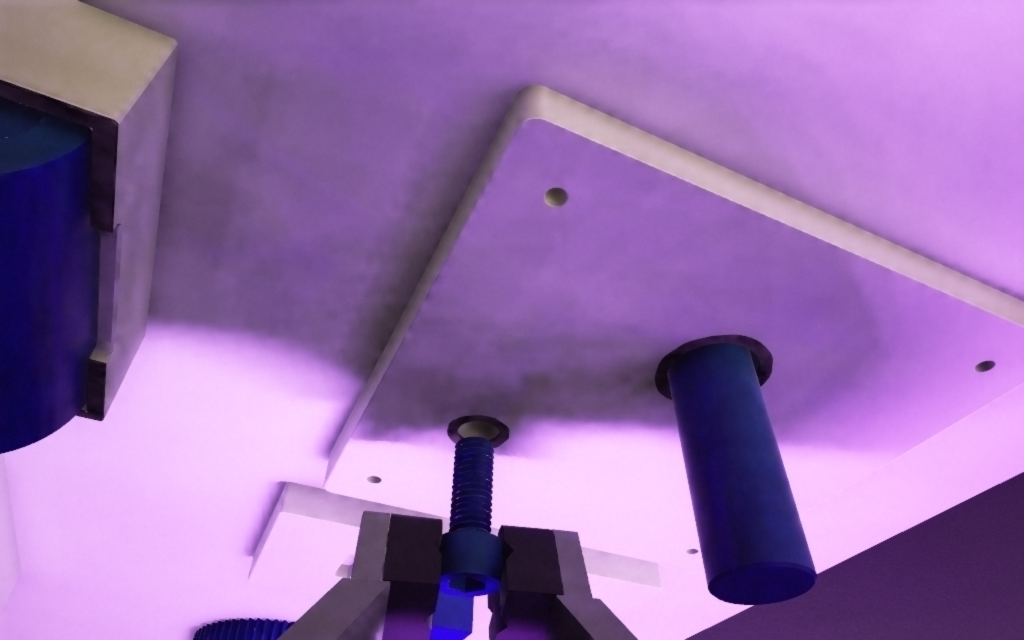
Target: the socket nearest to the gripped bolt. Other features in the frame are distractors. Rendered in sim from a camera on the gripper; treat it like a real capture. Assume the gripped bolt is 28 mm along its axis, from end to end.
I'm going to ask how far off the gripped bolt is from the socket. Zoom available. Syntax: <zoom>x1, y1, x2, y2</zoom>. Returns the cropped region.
<zoom>320, 370, 590, 640</zoom>
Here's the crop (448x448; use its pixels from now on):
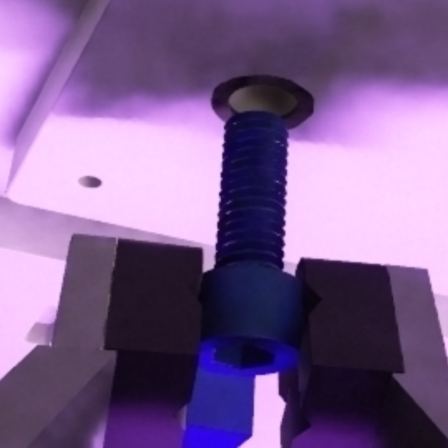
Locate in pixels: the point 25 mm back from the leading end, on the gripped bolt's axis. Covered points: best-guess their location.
[245, 329]
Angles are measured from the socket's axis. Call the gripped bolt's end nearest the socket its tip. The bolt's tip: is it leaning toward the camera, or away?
toward
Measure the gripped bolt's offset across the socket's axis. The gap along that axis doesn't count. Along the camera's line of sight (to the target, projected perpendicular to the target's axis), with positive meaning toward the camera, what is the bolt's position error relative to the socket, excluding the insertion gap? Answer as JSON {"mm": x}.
{"mm": 2}
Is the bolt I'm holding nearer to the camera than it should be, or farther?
It's nearer than it should be.
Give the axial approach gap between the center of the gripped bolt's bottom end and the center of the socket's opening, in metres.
0.004 m
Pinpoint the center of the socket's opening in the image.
[262, 104]
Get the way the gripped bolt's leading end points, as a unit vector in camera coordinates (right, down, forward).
[0.01, -0.76, 0.65]
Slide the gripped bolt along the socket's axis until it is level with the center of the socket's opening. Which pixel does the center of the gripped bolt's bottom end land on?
[258, 97]
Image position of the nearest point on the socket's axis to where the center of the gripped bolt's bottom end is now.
[261, 133]
